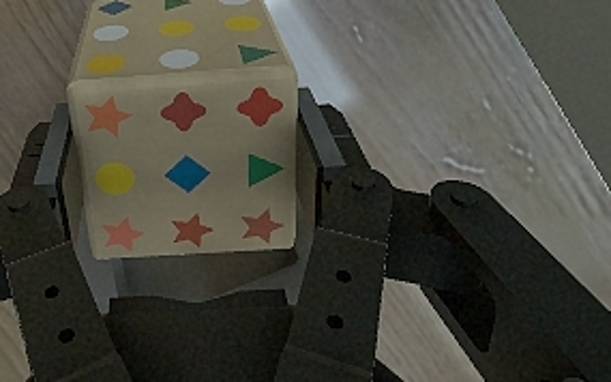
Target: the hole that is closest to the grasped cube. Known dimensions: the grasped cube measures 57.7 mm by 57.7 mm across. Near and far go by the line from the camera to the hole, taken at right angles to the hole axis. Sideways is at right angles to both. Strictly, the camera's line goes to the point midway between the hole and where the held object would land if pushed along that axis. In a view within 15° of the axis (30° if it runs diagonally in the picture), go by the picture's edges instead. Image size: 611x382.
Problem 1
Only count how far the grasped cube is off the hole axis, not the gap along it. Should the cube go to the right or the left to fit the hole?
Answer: It should go to the left.
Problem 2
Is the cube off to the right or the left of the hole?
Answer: It's off to the right.
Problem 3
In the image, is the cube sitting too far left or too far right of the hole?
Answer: Right
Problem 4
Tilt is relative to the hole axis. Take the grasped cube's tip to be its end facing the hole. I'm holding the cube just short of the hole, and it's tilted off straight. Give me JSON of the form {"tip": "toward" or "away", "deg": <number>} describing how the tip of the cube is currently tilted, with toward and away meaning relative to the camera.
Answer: {"tip": "toward", "deg": 15.3}
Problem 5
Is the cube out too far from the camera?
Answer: No
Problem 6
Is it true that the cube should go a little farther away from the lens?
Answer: Yes
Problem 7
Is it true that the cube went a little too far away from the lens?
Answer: No
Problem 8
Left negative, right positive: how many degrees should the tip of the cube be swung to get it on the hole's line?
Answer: 19.7°
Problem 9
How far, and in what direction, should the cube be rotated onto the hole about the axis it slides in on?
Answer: 10.9 degrees counterclockwise
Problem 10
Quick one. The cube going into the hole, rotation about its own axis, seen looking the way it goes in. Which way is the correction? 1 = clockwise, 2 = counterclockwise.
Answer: 2
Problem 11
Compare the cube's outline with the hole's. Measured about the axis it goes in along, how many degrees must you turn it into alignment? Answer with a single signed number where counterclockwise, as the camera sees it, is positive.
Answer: +10.9 degrees
